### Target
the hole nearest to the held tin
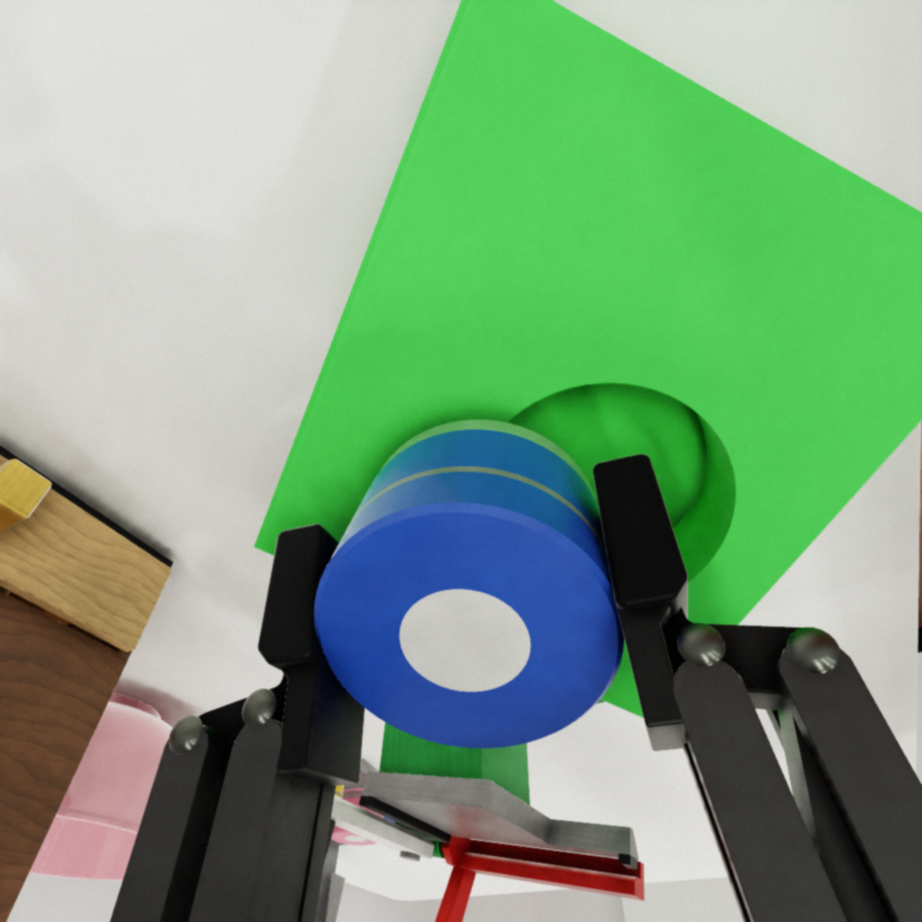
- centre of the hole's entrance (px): (599, 508)
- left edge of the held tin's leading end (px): (370, 531)
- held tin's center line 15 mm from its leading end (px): (473, 582)
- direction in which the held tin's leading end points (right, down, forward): [0.11, -0.42, 0.90]
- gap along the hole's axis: 6 mm
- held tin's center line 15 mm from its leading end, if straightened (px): (475, 581)
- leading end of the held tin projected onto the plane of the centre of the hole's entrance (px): (483, 510)

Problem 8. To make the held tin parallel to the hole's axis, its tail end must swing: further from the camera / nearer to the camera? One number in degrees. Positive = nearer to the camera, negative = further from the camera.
0.7

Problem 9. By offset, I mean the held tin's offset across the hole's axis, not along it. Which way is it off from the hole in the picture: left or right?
Left

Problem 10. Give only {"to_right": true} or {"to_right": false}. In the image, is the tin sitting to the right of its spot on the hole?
{"to_right": false}
